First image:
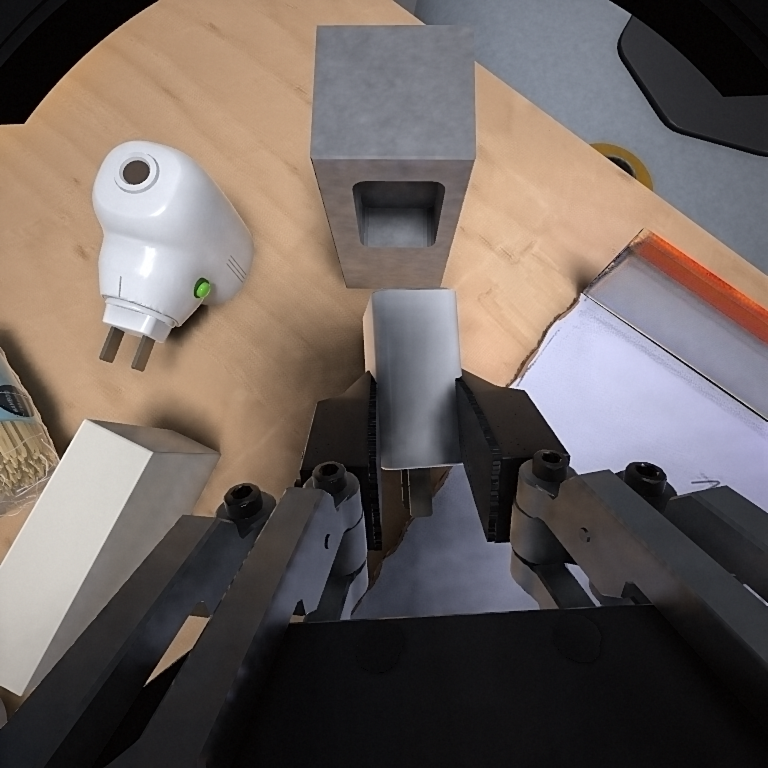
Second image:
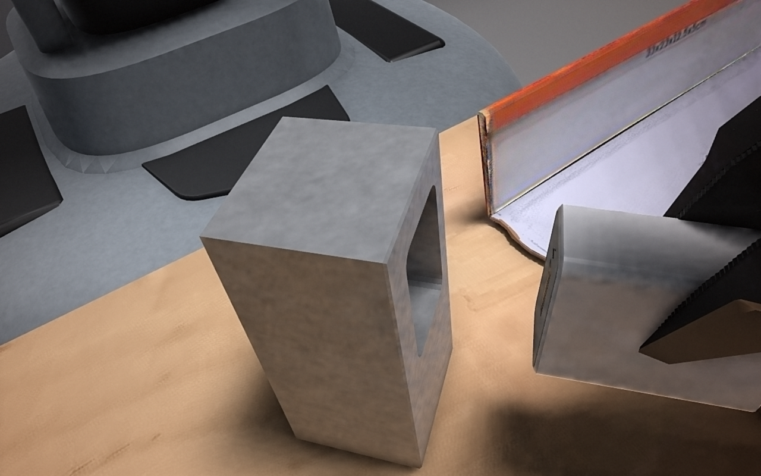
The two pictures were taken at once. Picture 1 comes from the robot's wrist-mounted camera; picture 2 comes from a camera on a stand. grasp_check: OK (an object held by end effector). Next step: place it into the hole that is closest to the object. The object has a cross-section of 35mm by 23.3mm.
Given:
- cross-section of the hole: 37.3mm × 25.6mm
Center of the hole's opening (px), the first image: (398, 218)
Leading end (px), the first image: (404, 303)
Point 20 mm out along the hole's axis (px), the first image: (397, 280)
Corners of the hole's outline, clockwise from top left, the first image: (350, 180), (447, 181), (434, 247), (361, 247)
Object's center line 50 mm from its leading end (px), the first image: (414, 470)
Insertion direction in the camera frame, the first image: [0.02, -0.99, 0.17]
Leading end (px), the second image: (544, 289)
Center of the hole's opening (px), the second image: (426, 274)
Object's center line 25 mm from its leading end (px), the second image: (661, 307)
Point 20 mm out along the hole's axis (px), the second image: (513, 287)
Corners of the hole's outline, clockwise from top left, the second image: (434, 177), (443, 284), (419, 364), (404, 260)
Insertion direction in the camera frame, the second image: [-0.95, -0.13, 0.29]
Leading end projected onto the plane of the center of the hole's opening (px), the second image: (429, 272)
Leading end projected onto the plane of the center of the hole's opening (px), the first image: (405, 222)

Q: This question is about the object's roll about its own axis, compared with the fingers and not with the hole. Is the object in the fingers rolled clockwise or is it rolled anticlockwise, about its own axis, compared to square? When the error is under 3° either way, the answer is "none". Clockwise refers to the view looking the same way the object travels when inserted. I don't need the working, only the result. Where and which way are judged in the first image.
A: Clockwise

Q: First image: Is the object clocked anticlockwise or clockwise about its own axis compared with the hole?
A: Clockwise

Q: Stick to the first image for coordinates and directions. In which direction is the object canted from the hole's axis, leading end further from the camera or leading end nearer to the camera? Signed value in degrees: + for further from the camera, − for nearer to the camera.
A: -5

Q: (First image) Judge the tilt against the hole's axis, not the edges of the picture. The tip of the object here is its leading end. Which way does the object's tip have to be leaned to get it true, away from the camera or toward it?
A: Away

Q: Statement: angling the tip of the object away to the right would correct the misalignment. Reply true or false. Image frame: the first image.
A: true

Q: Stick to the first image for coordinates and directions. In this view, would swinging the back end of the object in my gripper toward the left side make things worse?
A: No

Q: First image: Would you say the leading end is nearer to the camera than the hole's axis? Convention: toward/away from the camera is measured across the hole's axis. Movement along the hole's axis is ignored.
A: No
